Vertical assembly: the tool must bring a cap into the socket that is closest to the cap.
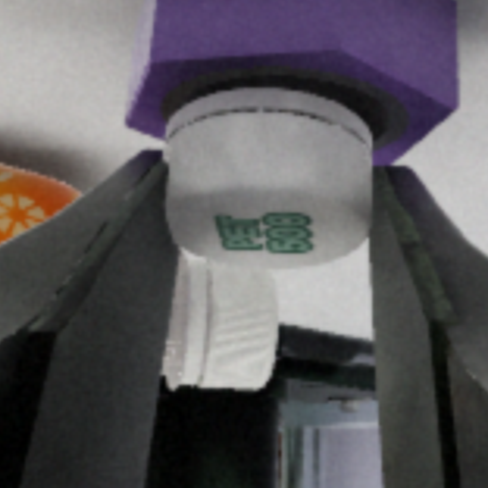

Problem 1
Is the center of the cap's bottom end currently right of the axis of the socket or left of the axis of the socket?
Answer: left
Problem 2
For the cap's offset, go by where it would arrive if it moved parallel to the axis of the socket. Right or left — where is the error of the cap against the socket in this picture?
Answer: Left
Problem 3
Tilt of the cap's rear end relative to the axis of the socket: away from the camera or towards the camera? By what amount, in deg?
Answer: 8° towards
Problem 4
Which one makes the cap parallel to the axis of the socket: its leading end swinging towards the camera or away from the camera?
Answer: towards
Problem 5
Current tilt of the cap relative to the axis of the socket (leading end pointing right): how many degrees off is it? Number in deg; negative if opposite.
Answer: 0
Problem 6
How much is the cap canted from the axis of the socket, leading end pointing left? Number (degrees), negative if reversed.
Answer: 0
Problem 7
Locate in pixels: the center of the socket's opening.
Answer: (284, 119)
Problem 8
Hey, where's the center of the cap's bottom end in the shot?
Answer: (268, 141)
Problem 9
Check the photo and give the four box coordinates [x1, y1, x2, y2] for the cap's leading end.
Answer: [165, 87, 371, 186]
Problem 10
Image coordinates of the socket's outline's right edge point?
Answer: (389, 125)
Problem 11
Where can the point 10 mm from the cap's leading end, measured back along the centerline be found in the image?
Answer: (265, 203)
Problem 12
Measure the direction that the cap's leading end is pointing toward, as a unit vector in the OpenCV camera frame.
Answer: [0.01, -0.85, 0.52]
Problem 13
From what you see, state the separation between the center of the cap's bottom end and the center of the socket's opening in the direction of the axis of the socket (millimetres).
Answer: 4
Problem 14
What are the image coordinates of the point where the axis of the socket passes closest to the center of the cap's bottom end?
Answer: (283, 143)
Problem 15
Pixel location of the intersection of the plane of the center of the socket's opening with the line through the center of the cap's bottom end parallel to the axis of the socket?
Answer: (270, 118)
